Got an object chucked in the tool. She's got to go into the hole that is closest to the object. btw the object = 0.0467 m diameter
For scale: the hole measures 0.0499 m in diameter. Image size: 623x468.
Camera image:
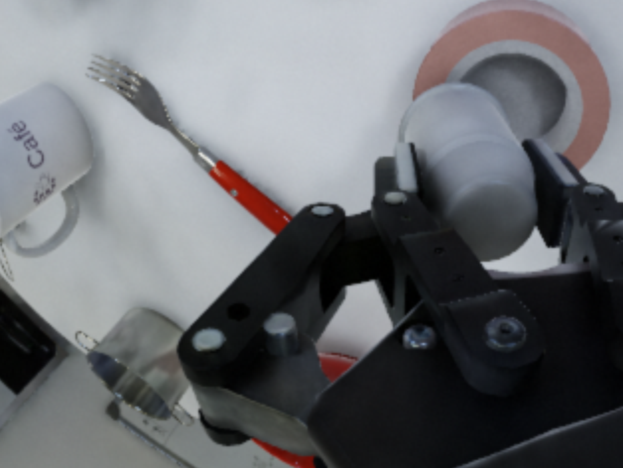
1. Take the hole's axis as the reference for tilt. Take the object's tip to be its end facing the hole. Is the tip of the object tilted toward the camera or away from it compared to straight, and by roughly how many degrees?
Away from the camera, 8°
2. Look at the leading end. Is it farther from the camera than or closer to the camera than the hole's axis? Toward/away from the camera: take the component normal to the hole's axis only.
Farther
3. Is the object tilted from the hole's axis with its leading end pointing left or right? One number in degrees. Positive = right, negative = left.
-15
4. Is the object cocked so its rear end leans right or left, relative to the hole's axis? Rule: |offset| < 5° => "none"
Right
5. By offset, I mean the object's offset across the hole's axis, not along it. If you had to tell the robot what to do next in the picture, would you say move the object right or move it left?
I'd say move it right.
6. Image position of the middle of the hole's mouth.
[511, 110]
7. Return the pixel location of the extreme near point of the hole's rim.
[520, 53]
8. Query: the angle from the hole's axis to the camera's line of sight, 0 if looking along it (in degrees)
23°
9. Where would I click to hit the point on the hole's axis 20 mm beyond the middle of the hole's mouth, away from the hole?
[510, 131]
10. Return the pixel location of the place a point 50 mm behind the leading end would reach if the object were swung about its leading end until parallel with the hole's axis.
[434, 204]
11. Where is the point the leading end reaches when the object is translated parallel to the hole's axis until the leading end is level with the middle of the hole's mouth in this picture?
[456, 126]
